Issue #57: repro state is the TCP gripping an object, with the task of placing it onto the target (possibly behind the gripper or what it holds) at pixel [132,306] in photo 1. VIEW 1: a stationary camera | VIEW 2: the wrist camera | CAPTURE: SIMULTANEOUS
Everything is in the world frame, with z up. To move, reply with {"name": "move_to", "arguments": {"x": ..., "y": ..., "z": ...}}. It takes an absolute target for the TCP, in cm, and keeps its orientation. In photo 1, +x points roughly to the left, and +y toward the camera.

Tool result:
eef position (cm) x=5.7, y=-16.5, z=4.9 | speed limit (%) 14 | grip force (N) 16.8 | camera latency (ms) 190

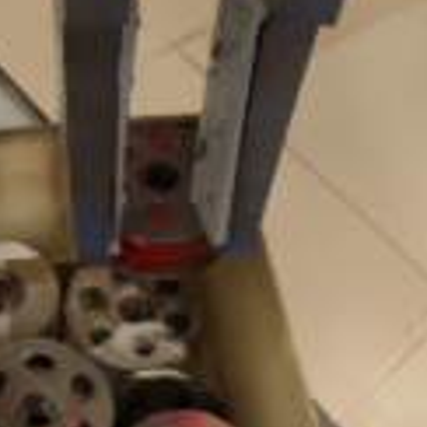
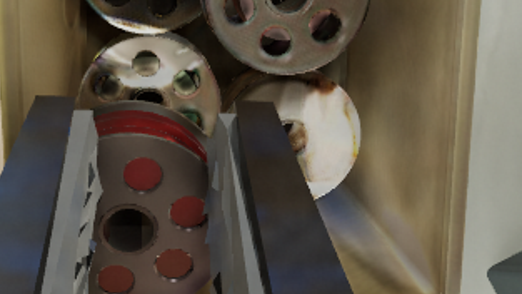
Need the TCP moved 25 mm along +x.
{"name": "move_to", "arguments": {"x": 8.2, "y": -16.5, "z": 4.9}}

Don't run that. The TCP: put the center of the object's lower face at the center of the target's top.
{"name": "move_to", "arguments": {"x": 5.8, "y": -15.9, "z": 2.8}}
